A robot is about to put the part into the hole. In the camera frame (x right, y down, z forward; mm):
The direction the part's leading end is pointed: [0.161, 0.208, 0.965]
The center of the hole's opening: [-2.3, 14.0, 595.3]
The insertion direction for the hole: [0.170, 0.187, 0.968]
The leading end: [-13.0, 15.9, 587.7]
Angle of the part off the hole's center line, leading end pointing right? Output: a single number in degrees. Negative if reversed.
-0.6

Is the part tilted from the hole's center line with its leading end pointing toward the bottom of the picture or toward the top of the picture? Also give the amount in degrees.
1.2° down

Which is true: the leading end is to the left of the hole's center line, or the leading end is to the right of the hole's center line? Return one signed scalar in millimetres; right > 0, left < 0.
-9

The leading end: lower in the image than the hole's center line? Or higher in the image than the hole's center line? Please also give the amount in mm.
3 mm lower
